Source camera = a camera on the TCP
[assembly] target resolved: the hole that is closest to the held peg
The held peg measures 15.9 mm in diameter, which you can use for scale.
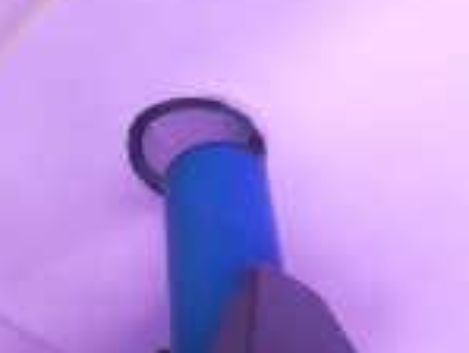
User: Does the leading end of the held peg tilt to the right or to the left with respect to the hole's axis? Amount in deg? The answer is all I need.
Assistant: Left, 10°
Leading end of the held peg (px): (215, 178)
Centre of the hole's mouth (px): (196, 152)
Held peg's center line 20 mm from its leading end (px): (228, 292)
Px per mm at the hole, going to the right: 6.4
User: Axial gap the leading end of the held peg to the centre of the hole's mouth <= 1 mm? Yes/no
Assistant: No
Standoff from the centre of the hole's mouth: 5.4 mm
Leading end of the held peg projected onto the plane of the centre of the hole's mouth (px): (218, 153)
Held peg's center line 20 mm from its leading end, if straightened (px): (201, 289)
